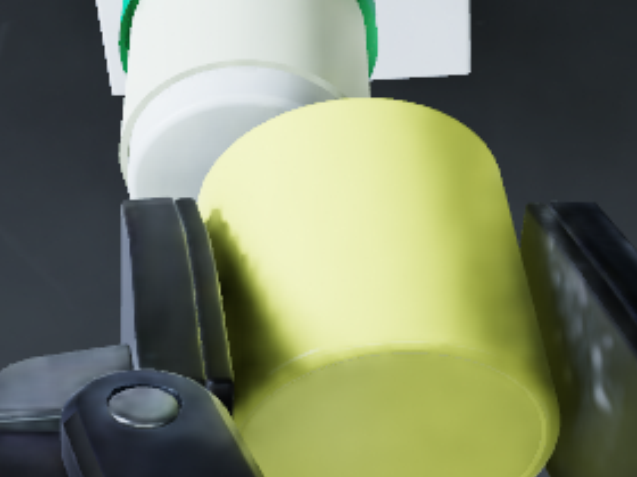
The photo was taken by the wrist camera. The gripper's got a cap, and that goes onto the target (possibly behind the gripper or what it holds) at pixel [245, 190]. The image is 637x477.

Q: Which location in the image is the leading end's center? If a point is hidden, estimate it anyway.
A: (348, 206)
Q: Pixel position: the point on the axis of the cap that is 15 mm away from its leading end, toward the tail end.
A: (368, 323)
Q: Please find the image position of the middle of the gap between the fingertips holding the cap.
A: (352, 295)
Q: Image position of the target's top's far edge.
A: (249, 275)
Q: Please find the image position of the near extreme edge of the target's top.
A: (241, 97)
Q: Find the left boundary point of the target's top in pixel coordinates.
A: (126, 191)
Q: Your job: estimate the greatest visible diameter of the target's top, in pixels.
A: 241 px
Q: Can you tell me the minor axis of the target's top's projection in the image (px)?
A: 176 px
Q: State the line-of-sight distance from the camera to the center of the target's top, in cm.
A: 18.3 cm
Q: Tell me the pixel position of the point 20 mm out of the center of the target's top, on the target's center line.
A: (244, 331)
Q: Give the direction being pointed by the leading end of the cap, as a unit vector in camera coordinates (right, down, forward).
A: [0.00, -0.67, 0.74]
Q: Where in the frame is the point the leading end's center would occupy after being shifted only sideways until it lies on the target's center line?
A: (245, 227)
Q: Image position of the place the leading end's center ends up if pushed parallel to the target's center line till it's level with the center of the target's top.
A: (346, 169)
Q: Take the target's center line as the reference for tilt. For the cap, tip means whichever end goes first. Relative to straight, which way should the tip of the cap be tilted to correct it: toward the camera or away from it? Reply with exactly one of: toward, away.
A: away
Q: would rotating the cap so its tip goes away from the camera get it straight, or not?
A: yes
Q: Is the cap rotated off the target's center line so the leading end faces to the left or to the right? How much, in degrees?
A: left, 5°
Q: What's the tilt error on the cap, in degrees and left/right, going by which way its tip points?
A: 5° left
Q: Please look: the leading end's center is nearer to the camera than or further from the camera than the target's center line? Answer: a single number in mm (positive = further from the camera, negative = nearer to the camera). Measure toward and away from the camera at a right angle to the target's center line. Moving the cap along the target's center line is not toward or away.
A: -2.8
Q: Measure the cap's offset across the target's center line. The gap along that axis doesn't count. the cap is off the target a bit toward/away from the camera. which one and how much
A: toward, 2.8 mm
